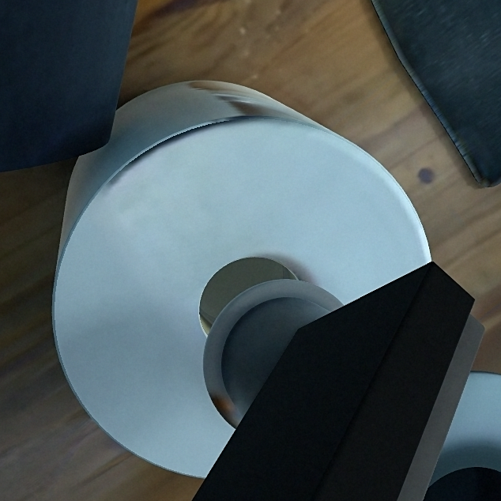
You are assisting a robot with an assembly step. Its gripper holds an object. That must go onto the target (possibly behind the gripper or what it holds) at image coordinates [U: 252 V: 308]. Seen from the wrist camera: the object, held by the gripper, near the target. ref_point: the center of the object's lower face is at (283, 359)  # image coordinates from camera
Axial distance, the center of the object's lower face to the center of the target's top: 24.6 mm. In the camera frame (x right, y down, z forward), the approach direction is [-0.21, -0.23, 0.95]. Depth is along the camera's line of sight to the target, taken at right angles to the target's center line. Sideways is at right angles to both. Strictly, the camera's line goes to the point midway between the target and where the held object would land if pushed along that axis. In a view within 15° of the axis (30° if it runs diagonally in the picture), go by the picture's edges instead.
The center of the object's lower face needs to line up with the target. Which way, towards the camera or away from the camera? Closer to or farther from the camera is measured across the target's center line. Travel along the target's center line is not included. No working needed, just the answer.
towards
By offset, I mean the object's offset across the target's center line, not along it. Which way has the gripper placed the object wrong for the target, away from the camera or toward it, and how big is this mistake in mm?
Away from the camera, 5.7 mm.
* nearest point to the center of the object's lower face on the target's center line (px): (268, 343)
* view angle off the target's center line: 23 deg
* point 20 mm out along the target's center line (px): (264, 336)
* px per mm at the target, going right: 3.7
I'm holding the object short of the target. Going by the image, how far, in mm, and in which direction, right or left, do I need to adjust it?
1.7 mm, left
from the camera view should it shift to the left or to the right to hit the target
to the left
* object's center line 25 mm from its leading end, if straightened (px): (305, 407)
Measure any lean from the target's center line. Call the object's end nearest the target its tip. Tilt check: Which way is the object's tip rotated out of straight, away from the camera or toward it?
The tip is rotated 11° away from the camera.
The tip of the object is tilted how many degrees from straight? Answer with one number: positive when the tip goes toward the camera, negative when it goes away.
-11°
